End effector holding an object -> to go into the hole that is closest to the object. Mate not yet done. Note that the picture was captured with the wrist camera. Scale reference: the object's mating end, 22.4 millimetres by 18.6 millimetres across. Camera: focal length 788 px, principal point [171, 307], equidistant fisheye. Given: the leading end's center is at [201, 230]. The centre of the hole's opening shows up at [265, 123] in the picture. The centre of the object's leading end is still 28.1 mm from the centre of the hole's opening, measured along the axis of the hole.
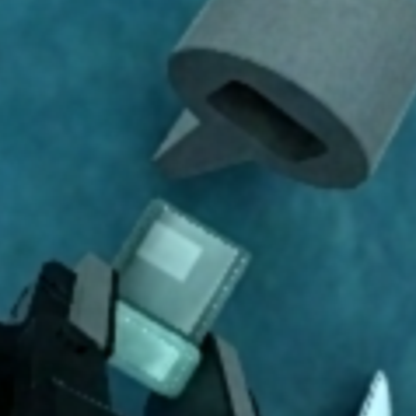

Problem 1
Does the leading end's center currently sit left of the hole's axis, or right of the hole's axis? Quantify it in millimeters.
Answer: 0 mm
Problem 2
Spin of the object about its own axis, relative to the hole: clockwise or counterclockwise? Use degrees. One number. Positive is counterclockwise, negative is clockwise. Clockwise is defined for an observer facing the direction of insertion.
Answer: 15
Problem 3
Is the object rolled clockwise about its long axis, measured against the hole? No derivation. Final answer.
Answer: no
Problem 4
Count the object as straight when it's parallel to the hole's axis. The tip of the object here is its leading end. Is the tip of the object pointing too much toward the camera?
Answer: Yes
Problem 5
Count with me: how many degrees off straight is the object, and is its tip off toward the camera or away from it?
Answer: 5 degrees, toward the camera.
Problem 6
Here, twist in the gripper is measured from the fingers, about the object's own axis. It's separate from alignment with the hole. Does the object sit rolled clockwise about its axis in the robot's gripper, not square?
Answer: no
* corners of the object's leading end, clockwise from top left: [153, 193], [254, 253], [243, 263], [153, 209]
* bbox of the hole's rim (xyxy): [201, 76, 335, 165]
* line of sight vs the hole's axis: 67°
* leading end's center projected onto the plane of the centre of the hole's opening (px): [268, 120]
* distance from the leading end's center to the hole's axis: 3 mm
